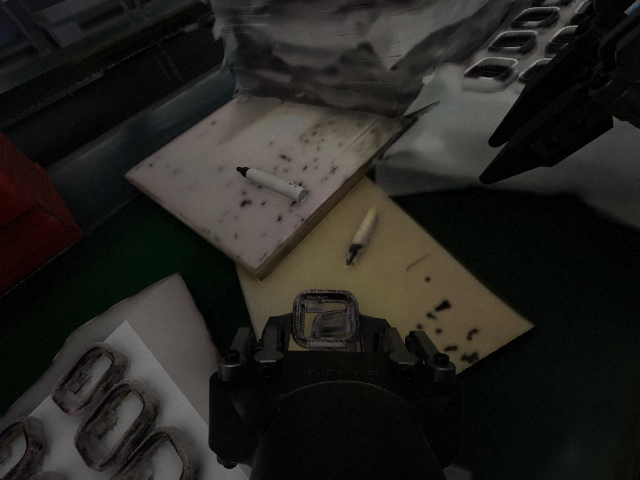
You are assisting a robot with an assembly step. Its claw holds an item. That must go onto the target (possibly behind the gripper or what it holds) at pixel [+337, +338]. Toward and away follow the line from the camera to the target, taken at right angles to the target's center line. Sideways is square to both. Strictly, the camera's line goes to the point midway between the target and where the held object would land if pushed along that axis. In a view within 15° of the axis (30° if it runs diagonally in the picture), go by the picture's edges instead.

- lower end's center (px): (325, 321)
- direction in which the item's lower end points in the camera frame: [-0.03, 0.64, 0.77]
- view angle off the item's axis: 24.6°
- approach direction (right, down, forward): [0.25, 0.63, 0.73]
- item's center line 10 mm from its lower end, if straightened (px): (322, 315)
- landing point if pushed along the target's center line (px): (328, 327)
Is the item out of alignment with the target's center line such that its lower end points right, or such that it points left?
left
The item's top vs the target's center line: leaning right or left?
right
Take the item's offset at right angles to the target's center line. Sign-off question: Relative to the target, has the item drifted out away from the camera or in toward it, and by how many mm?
Out away from the camera, 11.5 mm
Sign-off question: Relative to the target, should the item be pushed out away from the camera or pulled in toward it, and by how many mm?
In toward the camera, 11.5 mm
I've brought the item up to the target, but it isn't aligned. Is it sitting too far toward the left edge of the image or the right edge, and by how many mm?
The left edge, 1.5 mm
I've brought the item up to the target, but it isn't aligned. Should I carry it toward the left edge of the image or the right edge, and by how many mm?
The right edge, 1.5 mm
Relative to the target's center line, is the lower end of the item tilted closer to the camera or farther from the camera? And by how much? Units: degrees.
8.4° farther
